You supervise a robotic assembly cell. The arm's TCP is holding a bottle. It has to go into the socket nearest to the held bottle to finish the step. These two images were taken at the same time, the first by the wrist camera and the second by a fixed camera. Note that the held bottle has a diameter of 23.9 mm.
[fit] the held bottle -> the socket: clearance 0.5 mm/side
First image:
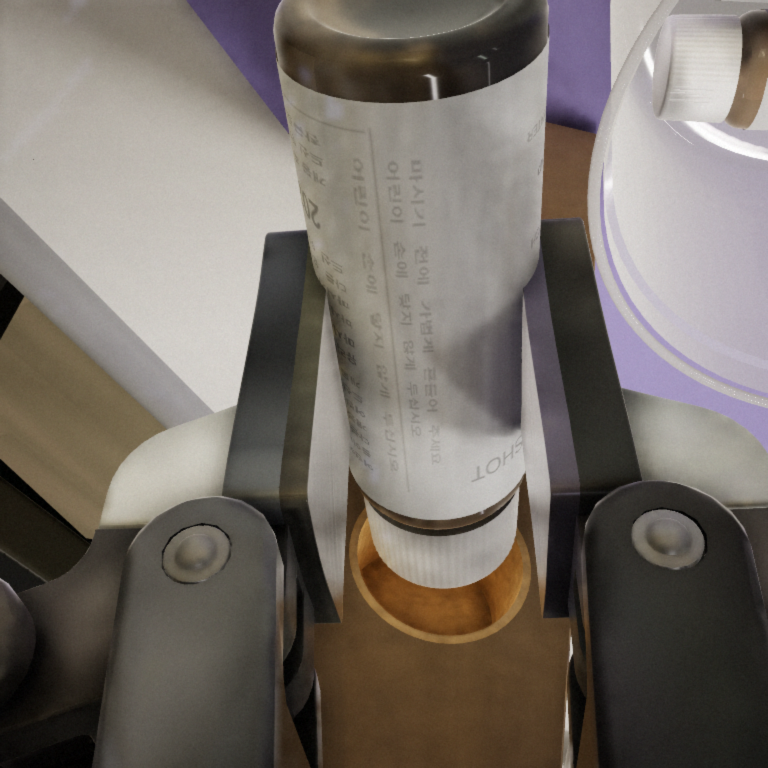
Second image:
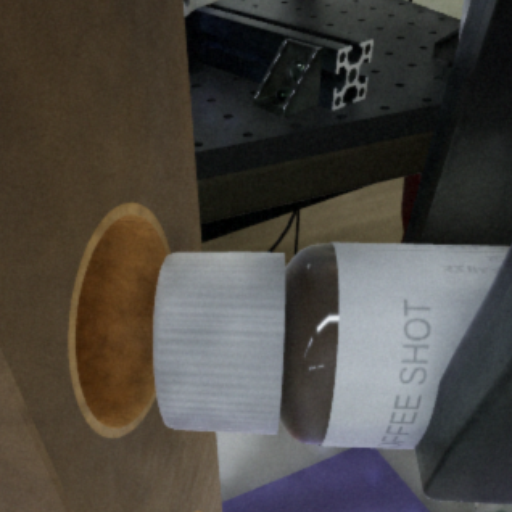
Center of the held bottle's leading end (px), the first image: [443, 528]
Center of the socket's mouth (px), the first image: [440, 556]
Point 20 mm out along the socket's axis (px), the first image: [469, 479]
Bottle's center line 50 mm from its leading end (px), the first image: [425, 254]
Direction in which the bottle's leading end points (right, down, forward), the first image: [0.09, 0.70, 0.71]
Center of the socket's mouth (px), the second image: [132, 326]
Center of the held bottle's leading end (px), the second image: [168, 343]
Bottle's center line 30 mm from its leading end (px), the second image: [416, 350]
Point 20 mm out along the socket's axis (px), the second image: [296, 352]
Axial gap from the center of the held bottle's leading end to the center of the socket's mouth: 4.1 mm
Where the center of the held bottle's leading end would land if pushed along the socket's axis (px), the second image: [138, 338]
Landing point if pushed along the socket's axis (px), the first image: [438, 542]
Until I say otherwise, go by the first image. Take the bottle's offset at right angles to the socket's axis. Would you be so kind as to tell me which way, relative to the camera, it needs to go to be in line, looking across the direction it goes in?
Toward the camera
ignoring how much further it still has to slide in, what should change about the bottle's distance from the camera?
make it closer
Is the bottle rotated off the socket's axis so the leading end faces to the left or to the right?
Right
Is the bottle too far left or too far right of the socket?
left
